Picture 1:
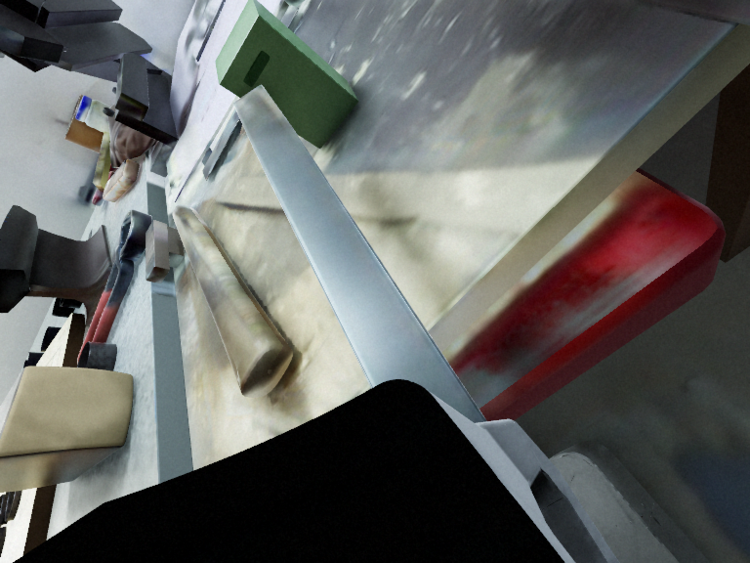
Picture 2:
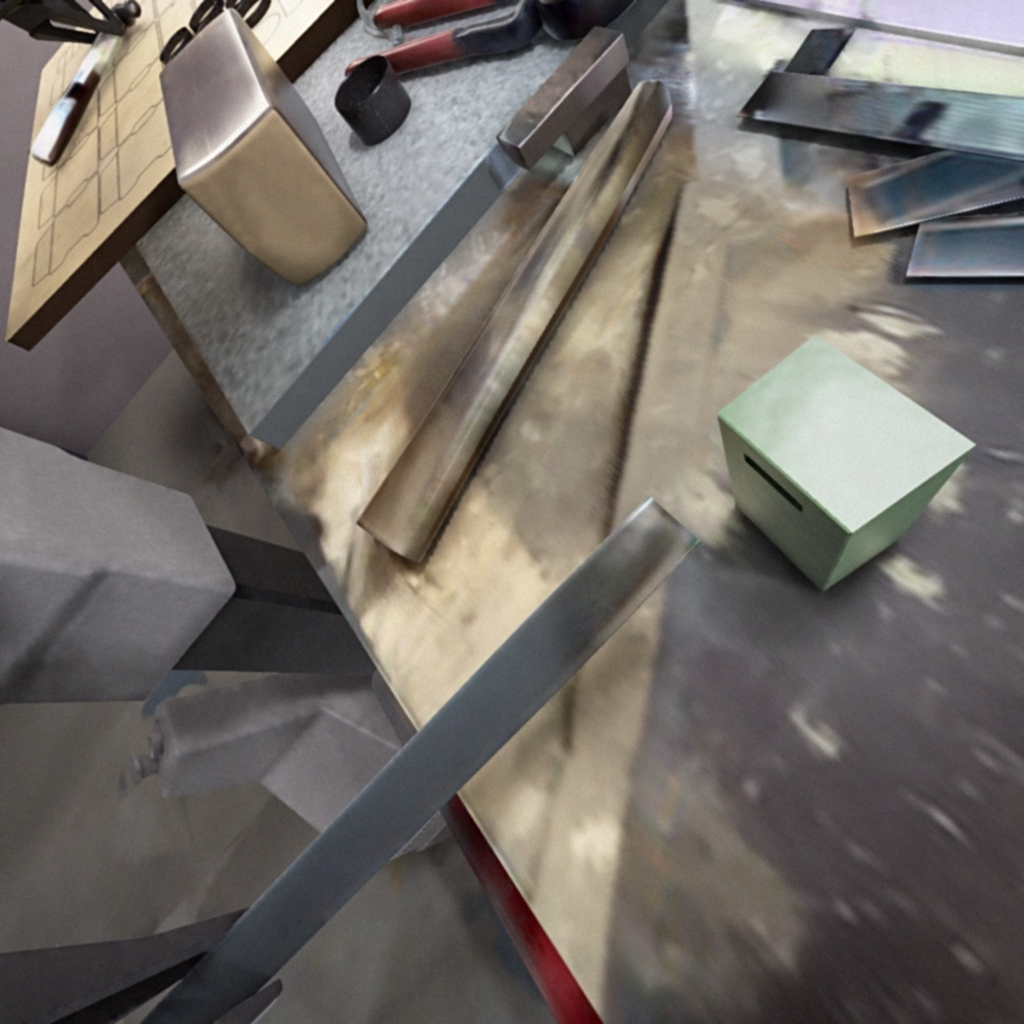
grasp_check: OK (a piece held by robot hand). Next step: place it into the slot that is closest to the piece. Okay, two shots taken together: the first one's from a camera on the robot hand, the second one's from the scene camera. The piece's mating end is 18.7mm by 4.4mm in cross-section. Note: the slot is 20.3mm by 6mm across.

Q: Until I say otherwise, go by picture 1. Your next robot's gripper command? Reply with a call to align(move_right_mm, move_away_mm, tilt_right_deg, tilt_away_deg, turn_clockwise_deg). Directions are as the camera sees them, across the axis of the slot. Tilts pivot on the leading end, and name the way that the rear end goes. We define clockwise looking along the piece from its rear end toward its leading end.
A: align(7.4, -2.1, -7, 3, -25)
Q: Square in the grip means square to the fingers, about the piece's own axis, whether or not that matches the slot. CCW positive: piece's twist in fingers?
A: -21.8°
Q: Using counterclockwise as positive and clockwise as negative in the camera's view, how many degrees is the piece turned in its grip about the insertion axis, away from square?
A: -21.8°
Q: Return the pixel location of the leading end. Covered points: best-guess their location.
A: (249, 97)
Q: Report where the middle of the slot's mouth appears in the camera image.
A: (256, 69)
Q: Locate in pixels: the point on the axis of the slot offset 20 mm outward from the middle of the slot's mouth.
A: (261, 86)
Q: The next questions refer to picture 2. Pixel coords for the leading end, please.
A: (674, 518)
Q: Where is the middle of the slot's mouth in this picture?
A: (772, 482)
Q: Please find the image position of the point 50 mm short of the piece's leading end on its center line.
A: (546, 649)
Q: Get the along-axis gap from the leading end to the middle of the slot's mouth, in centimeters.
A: 2.45 cm
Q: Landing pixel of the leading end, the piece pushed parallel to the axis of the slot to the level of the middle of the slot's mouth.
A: (752, 458)
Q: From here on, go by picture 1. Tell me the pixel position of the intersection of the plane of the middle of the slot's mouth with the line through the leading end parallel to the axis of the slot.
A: (244, 75)
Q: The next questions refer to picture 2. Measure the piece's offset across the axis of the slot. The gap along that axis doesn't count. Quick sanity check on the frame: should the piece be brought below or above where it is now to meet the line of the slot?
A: Below
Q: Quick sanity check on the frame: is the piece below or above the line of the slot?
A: Above
